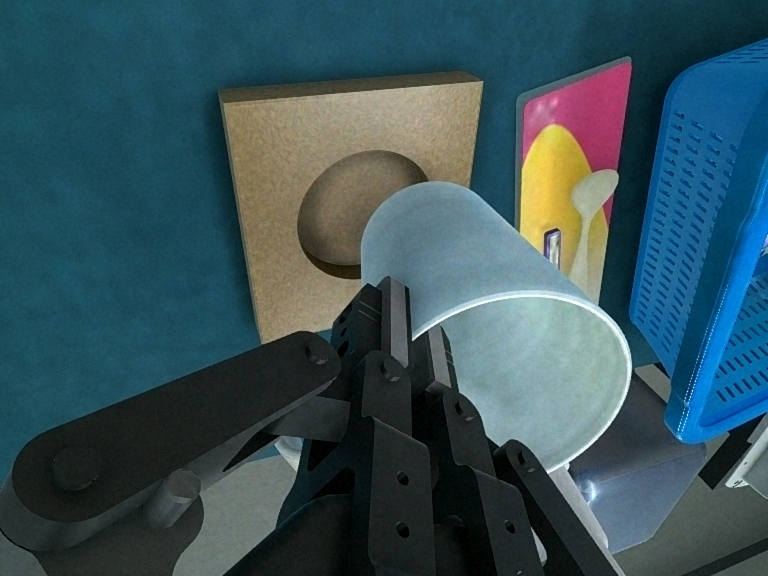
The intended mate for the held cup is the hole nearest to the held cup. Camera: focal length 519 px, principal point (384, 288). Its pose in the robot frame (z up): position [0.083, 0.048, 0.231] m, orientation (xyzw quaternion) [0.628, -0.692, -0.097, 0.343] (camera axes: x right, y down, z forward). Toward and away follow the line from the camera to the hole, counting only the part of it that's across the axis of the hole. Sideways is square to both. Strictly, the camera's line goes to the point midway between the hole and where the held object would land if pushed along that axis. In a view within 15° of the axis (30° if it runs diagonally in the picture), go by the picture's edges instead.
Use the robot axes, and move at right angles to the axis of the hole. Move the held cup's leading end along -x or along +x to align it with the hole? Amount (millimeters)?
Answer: +x, 1 mm

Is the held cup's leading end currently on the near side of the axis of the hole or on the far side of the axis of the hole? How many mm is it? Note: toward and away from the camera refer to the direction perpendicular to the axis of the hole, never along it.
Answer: far side, 11 mm

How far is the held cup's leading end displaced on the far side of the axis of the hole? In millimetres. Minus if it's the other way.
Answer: +11

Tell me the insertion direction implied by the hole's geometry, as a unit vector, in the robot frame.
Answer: [0.00, 0.00, -1.00]

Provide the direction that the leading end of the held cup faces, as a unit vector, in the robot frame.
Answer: [-0.08, -0.23, -0.97]

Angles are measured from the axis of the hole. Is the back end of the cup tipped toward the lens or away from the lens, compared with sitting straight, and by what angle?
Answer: Toward the lens, 11°

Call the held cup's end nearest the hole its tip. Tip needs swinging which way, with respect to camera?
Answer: Toward the camera.

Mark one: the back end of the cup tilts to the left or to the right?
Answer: left

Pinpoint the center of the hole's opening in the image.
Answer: (368, 219)

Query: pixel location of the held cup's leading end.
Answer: (428, 245)

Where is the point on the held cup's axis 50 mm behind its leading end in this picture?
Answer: (455, 305)

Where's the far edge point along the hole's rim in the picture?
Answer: (402, 262)

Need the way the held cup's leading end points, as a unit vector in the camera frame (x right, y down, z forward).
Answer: [-0.13, -0.53, 0.84]

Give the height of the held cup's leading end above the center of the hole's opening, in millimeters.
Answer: 30 mm

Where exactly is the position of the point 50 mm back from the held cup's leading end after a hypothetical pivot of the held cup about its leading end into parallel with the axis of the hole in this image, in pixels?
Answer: (482, 310)

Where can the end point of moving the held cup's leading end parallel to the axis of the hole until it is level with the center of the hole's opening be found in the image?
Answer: (403, 214)
